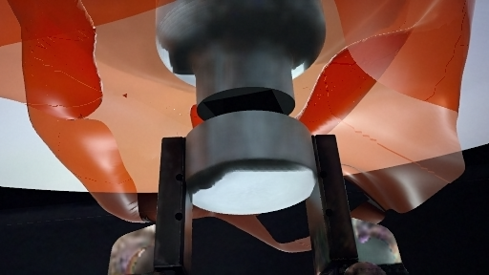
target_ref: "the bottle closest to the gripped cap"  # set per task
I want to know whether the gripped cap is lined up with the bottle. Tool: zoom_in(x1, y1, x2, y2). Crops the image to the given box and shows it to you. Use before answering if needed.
zoom_in(120, 40, 350, 270)
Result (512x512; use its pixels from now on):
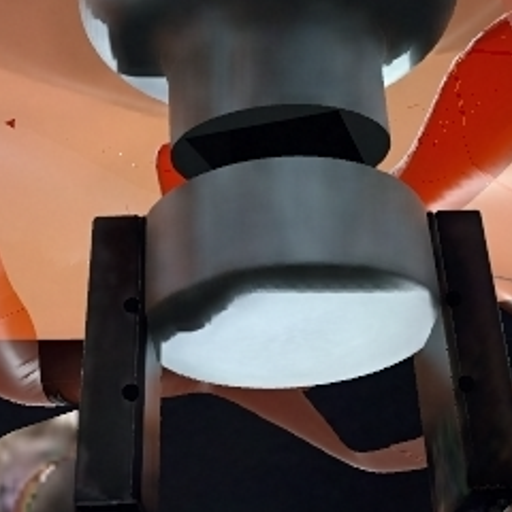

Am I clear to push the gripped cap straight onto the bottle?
No. Swing the gripped cap's back end 11° away from the viewer, pivoting on its leading end. Then slide it straight on.
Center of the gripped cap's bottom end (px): (284, 238)
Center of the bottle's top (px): (281, 155)
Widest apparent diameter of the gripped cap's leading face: 287 px
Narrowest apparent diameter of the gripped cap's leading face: 143 px
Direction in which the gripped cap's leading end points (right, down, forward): [-0.06, -0.85, 0.52]
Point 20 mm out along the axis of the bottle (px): (291, 292)
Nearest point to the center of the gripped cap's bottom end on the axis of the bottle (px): (287, 234)
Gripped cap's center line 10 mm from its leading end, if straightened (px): (289, 308)
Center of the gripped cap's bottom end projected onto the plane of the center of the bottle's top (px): (278, 160)
